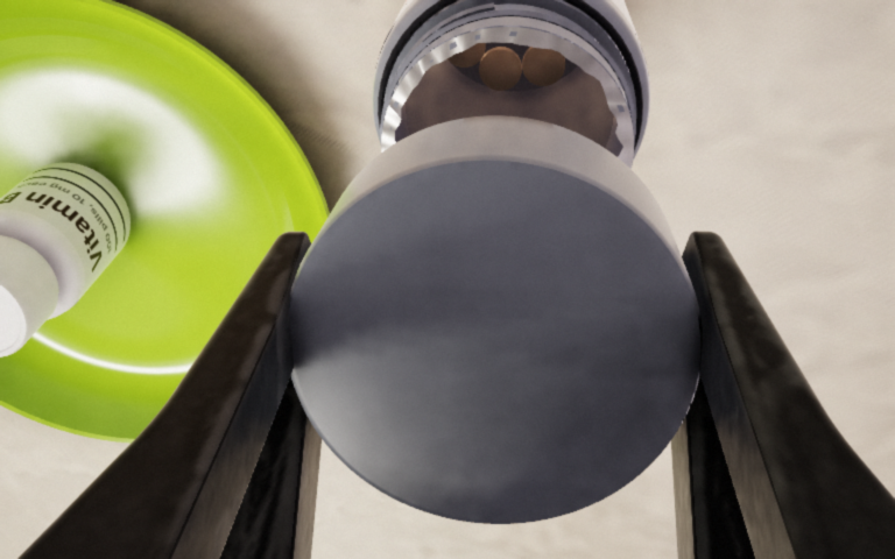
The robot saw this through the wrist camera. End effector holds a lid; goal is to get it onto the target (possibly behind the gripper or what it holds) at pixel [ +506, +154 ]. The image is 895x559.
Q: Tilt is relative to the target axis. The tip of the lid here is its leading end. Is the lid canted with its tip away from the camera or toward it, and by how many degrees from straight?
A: Tip away from the camera, 7°
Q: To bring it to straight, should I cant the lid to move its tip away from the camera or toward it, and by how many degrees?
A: Tip toward the camera, 7°
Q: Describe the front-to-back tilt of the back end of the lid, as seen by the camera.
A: Leaning toward the camera
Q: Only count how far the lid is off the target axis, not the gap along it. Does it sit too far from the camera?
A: Yes.
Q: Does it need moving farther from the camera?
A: No.
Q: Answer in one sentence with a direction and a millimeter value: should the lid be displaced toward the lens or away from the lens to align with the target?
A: It should be displaced 8 mm toward the lens.
